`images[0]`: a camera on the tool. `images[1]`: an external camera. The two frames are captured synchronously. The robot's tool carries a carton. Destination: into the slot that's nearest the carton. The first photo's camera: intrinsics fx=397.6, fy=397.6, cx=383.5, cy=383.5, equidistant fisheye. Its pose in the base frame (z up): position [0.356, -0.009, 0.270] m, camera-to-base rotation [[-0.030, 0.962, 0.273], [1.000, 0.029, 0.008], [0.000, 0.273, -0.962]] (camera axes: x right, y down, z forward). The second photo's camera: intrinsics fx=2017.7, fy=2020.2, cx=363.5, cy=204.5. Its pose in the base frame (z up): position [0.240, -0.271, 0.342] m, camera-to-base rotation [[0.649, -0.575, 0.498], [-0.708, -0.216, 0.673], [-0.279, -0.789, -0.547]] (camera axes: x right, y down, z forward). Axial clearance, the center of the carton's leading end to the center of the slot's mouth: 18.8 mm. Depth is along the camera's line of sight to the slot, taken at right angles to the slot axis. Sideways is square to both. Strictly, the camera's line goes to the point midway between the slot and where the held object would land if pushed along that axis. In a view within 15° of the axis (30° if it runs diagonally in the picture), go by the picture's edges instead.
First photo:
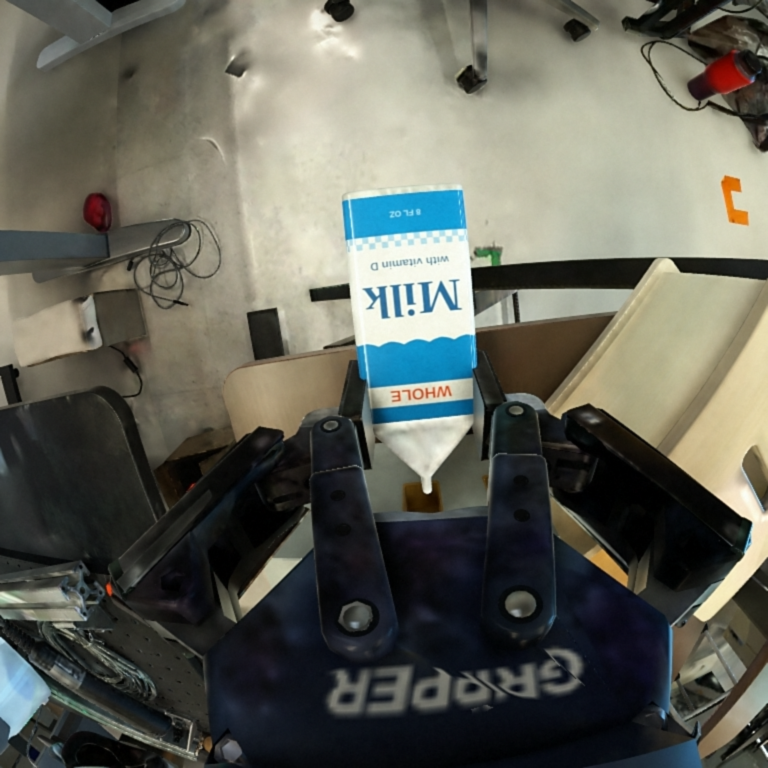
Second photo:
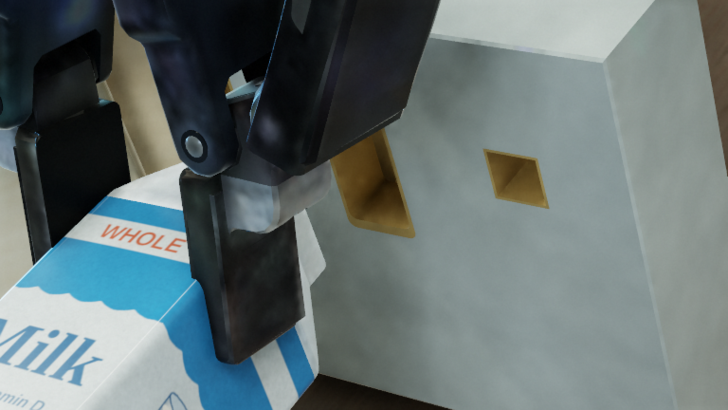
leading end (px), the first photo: [423, 471]
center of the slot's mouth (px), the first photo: [422, 507]
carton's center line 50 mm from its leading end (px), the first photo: [413, 349]
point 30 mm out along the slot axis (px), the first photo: [416, 445]
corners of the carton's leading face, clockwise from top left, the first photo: [417, 453], [424, 452], [432, 494], [423, 495]
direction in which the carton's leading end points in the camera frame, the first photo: [0.10, 0.96, 0.26]
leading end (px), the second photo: [296, 194]
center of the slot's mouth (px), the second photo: [357, 148]
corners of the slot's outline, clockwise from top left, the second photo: [302, 63], [365, 73], [411, 230], [350, 217]
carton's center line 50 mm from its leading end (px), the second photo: [144, 359]
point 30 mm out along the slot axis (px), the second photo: [274, 238]
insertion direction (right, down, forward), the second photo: [0.54, -0.60, 0.59]
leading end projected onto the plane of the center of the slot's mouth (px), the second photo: [348, 139]
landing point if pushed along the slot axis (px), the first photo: [427, 509]

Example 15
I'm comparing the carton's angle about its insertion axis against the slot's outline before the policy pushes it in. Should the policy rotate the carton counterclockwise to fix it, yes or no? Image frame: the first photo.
No.

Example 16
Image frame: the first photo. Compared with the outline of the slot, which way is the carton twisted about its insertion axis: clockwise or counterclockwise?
It's twisted counterclockwise.

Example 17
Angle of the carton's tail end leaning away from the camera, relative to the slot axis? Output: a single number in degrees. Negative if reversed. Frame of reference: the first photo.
1

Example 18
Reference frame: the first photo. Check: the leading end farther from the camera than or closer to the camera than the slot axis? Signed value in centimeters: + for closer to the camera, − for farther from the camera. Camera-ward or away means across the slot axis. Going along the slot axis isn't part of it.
0.2

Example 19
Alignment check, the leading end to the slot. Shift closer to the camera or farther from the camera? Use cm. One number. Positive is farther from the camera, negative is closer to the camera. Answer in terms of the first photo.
0.2

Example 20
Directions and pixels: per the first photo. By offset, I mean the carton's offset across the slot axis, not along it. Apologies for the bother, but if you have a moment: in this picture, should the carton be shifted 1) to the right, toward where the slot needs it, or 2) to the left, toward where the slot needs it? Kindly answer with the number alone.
2

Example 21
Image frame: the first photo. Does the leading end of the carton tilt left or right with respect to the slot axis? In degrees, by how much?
left, 1°

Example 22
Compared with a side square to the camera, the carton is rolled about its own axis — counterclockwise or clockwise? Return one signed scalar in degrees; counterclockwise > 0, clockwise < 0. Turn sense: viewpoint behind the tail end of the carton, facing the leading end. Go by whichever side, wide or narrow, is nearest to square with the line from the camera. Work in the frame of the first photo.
2

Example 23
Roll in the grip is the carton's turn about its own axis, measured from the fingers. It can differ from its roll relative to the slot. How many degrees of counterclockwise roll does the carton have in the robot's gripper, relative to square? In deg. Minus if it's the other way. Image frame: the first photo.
2
